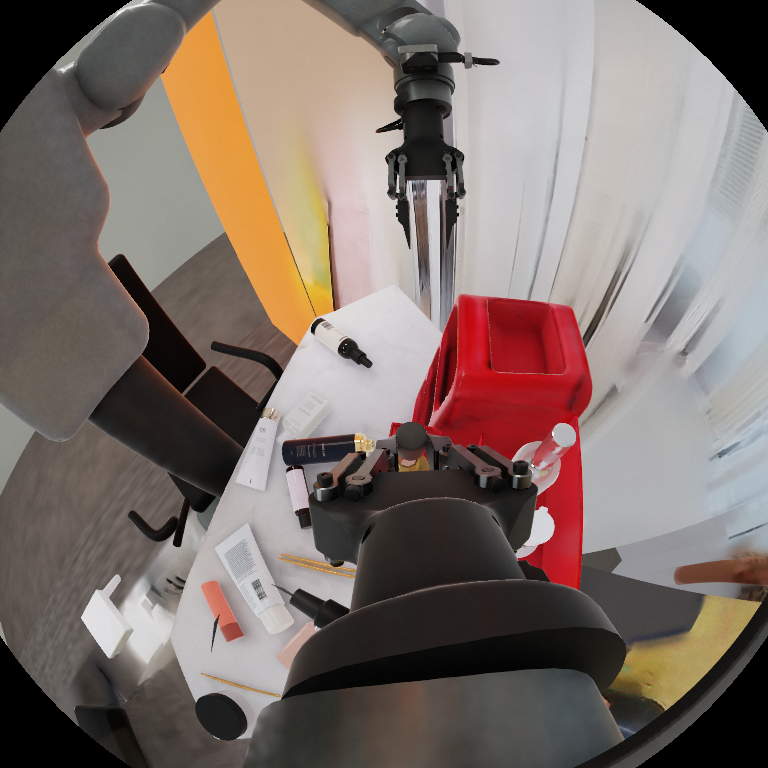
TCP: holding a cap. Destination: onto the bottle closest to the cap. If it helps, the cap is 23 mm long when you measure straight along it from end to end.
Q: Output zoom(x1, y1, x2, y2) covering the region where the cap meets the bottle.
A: zoom(370, 410, 470, 510)
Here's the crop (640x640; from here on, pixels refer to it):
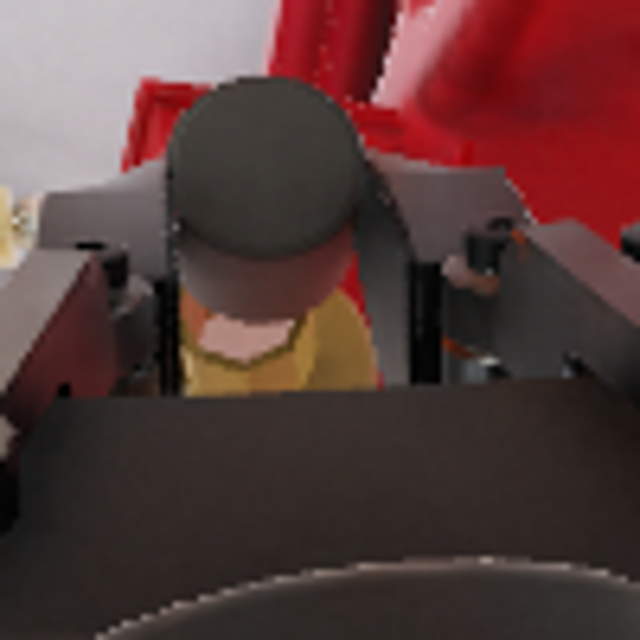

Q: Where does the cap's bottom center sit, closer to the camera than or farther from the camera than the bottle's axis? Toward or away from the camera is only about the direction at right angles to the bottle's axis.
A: Farther

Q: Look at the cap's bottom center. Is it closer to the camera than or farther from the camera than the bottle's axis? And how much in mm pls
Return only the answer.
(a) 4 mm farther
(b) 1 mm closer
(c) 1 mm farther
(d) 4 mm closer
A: a
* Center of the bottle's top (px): [239, 305]

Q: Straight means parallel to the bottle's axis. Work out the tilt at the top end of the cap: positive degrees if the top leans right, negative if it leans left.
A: +4°

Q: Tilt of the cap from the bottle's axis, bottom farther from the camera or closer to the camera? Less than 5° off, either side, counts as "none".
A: none
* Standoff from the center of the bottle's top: 11 mm
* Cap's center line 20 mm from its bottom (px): [264, 173]

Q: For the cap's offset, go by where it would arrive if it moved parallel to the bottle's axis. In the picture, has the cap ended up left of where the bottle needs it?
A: No

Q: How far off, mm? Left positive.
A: -4 mm
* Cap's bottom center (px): [260, 239]
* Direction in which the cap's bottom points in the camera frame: [0.05, 0.53, 0.84]
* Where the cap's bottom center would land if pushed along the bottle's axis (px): [264, 271]
